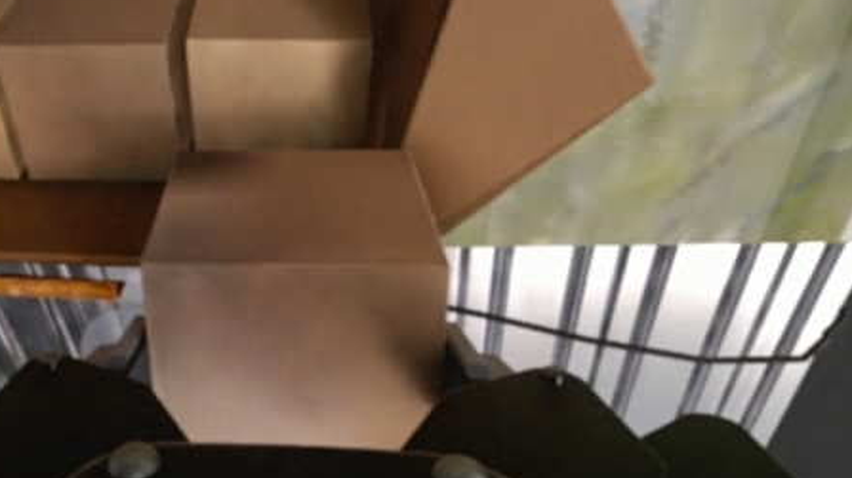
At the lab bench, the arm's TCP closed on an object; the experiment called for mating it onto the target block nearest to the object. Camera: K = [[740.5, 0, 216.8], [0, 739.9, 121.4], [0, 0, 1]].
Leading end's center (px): [292, 243]
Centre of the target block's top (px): [277, 115]
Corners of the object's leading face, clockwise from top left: [177, 149], [409, 148], [398, 331], [190, 327]
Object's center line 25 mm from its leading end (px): [292, 297]
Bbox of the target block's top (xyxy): [185, 38, 371, 183]
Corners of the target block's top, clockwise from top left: [185, 38], [371, 41], [358, 183], [197, 177]
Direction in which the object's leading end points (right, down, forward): [0.09, -0.38, 0.92]
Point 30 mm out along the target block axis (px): [273, 177]
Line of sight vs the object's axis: 31°
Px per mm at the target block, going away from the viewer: 2.5
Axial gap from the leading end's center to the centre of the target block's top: 0.0470 m
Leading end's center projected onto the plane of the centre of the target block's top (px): [295, 138]
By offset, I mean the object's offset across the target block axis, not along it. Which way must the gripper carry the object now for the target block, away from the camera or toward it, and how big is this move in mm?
Toward the camera, 9.1 mm.
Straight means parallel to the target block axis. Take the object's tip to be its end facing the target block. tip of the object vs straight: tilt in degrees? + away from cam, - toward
+15°
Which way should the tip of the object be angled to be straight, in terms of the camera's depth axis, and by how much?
Toward the camera, 15°
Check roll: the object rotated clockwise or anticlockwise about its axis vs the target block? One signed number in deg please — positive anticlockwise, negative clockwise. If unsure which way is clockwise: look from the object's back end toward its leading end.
2
